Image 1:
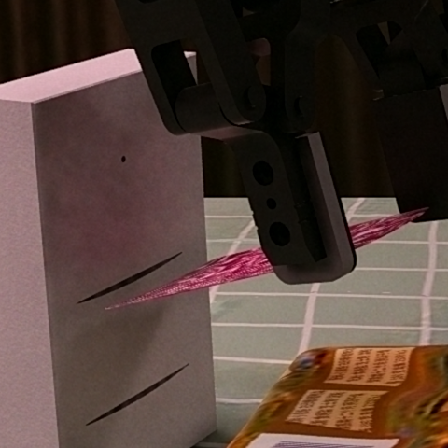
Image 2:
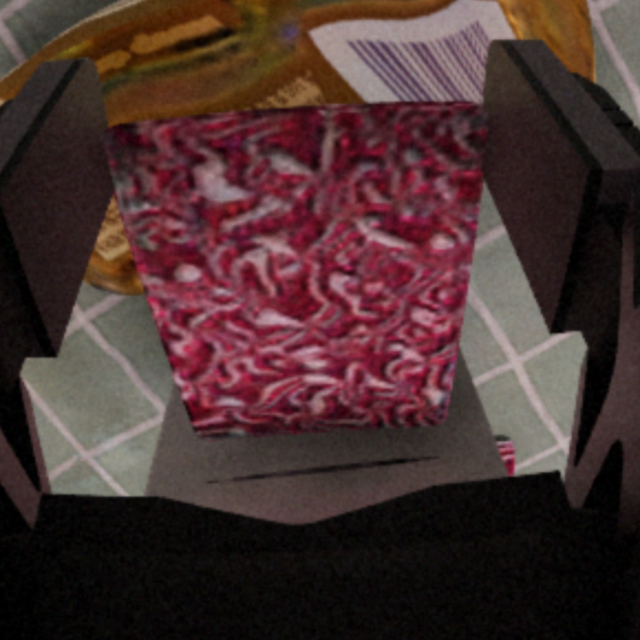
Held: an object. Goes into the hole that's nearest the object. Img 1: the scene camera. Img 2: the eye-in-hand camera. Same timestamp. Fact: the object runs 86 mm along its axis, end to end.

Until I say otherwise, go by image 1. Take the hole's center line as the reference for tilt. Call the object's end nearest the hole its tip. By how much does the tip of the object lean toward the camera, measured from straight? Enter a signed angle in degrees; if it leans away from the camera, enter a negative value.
-11.6°

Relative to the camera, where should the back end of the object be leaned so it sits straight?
Away from the camera

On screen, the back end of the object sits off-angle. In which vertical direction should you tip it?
Down
